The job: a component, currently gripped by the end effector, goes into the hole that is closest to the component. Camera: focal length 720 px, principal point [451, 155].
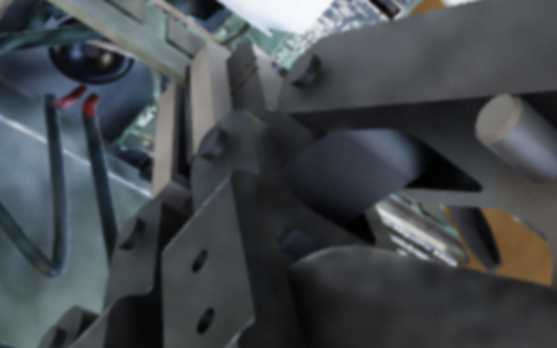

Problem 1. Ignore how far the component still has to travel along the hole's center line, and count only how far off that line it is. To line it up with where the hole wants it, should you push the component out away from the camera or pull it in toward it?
Pull in
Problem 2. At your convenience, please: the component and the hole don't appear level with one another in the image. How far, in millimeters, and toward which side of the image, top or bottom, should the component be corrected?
Toward the top, 4 mm
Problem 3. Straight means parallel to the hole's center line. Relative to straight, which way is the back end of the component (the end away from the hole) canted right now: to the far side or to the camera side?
Far side
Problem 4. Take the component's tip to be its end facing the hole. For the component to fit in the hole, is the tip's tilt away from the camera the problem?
No
